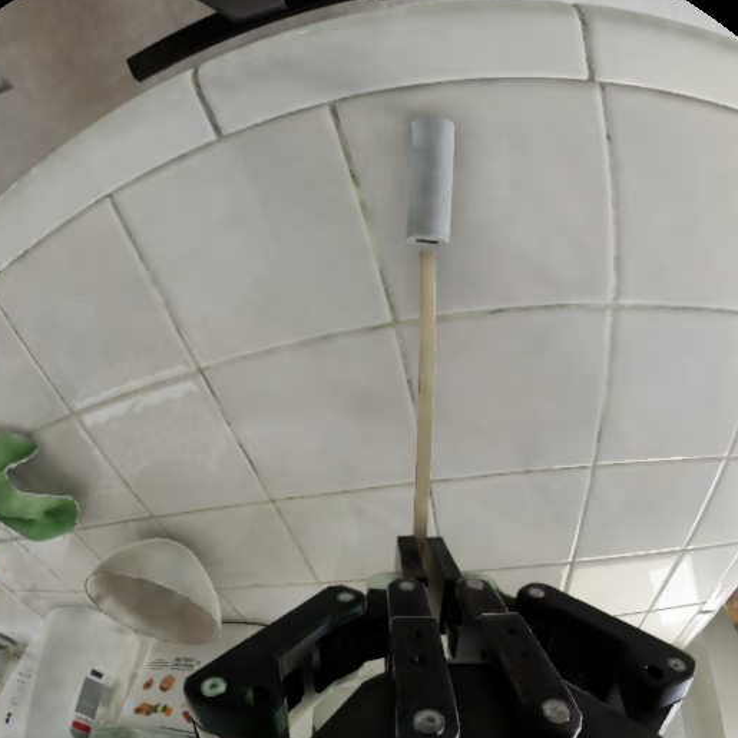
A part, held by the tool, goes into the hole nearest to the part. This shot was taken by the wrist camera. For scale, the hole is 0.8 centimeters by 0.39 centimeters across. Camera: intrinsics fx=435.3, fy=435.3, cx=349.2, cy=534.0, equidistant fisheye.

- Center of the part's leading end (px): (426, 251)
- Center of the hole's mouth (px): (427, 241)
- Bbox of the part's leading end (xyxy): [418, 250, 434, 253]
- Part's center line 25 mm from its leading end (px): (427, 317)
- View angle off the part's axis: 73°
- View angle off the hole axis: 74°
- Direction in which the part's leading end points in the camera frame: [0.00, -0.94, -0.35]
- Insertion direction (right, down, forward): [0.07, -0.92, -0.40]
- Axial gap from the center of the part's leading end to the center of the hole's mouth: 3 mm
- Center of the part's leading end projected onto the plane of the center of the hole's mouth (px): (427, 244)
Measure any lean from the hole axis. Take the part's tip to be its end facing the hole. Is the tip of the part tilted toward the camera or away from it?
away
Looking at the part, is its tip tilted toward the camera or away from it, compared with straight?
away
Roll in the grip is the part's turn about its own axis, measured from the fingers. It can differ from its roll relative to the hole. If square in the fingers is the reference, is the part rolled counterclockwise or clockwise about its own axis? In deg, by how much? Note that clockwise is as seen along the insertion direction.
Hard to tell from this view: probably between 18° clockwise and 26° counterclockwise. A closer look or another angle would help.
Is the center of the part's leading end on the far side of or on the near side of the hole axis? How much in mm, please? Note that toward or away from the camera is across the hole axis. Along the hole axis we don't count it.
4 mm to the far side
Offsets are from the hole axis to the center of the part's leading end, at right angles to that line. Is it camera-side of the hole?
No.
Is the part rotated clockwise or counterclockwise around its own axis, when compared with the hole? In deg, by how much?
Unclear from this view: somewhere between 43° clockwise and 1° counterclockwise. A closer look or another angle would help.
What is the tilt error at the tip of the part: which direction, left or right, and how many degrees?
Left, 4°
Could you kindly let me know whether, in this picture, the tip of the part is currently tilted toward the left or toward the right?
The tip is tilted toward the left.
